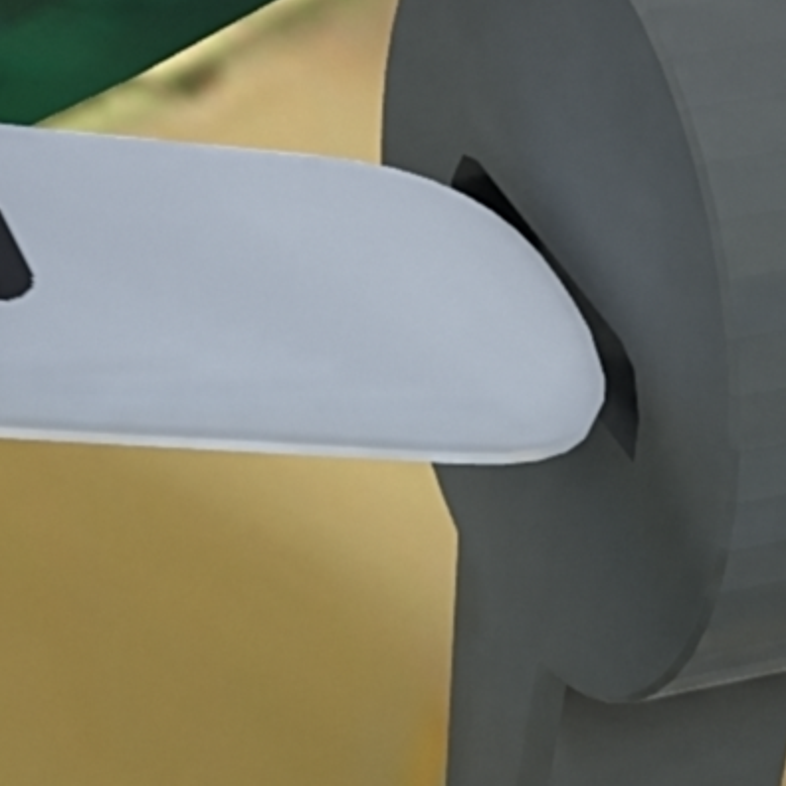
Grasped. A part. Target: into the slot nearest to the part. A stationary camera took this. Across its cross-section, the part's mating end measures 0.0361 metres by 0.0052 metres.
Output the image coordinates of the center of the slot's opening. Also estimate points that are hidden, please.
x=542, y=293
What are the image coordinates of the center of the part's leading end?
x=571, y=314
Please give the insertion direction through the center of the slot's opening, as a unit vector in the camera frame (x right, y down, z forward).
[0.90, -0.17, 0.40]
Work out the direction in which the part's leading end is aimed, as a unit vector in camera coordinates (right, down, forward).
[0.84, 0.04, 0.54]
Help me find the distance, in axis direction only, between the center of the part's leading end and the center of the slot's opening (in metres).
0.001 m
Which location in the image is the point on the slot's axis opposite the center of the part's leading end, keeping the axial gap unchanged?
x=528, y=295
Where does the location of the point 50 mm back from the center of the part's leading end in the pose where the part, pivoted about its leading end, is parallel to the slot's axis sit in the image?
x=26, y=407
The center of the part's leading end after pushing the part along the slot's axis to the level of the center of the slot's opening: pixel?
x=585, y=311
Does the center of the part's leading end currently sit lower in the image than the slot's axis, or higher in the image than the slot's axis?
lower
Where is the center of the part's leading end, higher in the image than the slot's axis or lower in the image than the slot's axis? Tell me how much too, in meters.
lower, 0.002 m
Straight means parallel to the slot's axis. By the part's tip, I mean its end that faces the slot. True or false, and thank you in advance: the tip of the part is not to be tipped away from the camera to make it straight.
True
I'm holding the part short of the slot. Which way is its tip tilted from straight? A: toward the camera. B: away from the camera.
B
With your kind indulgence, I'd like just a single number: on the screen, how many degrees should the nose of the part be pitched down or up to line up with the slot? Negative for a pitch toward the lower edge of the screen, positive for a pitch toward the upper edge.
+12°
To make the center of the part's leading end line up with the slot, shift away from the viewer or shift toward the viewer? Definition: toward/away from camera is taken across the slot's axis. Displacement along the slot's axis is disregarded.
away
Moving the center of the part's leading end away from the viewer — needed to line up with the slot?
yes
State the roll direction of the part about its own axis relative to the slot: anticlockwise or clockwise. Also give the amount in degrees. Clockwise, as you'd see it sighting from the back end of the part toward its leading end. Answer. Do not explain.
clockwise, 6°
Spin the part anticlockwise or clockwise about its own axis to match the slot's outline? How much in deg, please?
anticlockwise, 6°
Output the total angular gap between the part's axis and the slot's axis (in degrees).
15°
